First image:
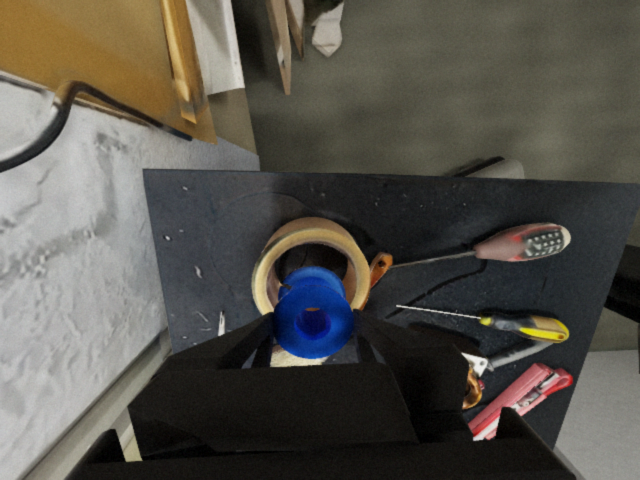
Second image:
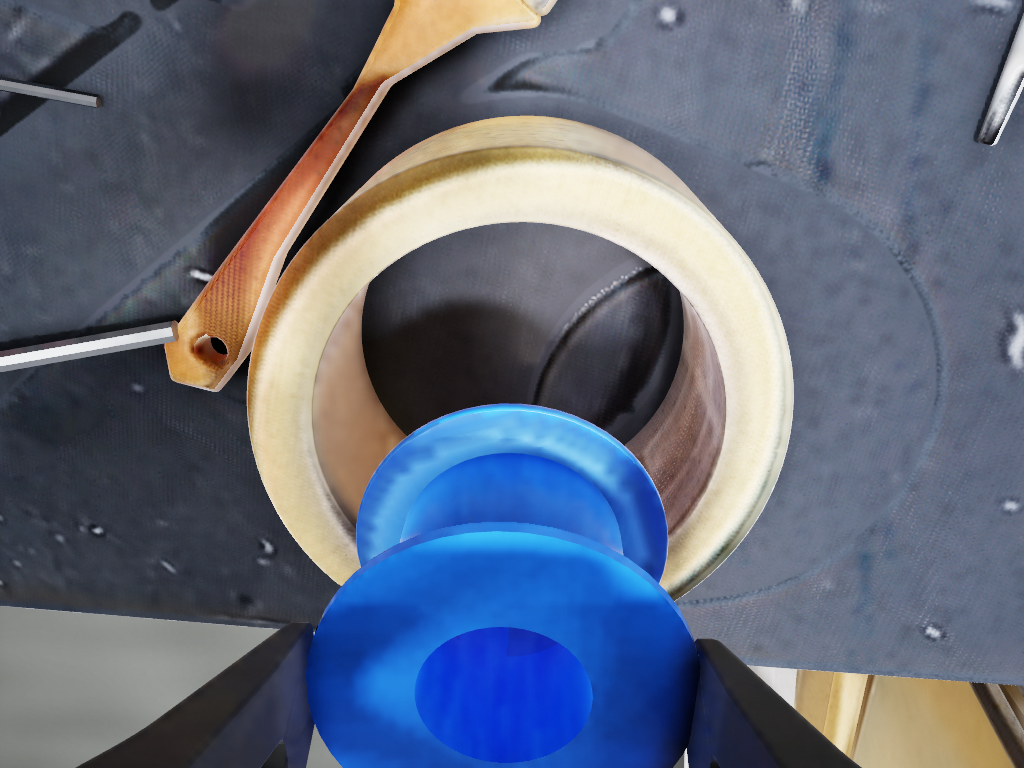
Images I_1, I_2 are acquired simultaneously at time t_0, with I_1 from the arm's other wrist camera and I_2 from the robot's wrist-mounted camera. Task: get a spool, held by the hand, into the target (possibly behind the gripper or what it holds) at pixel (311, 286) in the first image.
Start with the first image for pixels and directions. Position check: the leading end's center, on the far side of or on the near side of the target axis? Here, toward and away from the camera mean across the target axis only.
Near side
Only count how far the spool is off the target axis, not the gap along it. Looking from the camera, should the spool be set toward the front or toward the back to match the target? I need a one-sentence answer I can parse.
It should be set toward the back.
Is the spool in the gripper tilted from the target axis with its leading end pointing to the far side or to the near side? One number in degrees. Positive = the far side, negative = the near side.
1.5
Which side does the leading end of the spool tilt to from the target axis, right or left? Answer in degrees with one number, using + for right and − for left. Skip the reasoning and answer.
0.0
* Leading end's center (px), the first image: [312, 297]
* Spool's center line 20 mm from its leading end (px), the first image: [312, 311]
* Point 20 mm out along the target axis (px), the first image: [311, 298]
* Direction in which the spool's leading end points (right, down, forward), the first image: [-0.04, -0.25, 0.97]
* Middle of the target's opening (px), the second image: [519, 429]
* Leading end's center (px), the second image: [511, 541]
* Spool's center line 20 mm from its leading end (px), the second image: [508, 623]
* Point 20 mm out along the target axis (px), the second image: [517, 481]
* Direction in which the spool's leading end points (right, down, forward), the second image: [0.03, -0.41, 0.91]
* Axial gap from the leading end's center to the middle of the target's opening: 29.0 mm
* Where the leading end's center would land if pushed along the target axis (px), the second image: [515, 458]
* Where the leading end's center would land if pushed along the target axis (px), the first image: [311, 280]
